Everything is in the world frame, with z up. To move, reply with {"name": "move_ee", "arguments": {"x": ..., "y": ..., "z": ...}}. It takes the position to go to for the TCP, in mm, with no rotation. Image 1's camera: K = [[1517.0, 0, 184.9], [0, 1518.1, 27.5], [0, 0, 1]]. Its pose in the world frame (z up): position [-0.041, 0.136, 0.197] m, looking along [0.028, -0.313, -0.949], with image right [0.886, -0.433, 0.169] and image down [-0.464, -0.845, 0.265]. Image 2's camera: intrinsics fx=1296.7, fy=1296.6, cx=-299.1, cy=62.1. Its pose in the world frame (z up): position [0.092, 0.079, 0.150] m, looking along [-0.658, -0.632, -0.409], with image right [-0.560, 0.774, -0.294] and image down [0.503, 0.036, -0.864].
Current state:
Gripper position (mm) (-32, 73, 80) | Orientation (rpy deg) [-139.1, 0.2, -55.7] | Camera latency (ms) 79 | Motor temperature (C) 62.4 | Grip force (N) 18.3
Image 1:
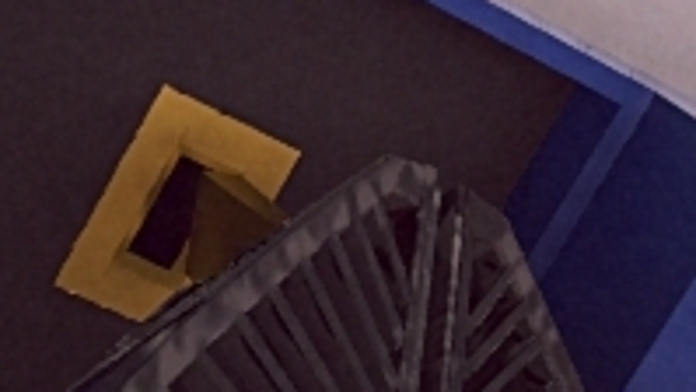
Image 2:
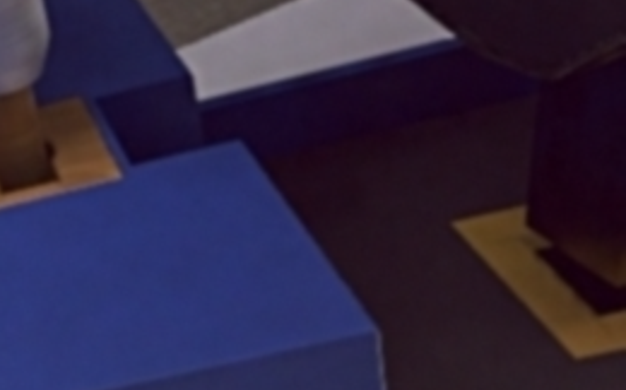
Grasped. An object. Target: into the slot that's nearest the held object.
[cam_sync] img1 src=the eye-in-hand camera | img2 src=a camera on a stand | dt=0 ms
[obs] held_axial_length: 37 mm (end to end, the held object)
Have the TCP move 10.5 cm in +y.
{"name": "move_ee", "arguments": {"x": -32, "y": 178, "z": 80}}
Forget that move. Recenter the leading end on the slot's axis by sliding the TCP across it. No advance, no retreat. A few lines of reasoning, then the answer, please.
Now at (-32, 73, 80)
Move by (-3, 0, 0)
x: -32 - 3 = -35
y: 73 + 0 = 73
z: 80 + 0 = 80
Final answer: {"name": "move_ee", "arguments": {"x": -35, "y": 73, "z": 80}}
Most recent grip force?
18.3 N
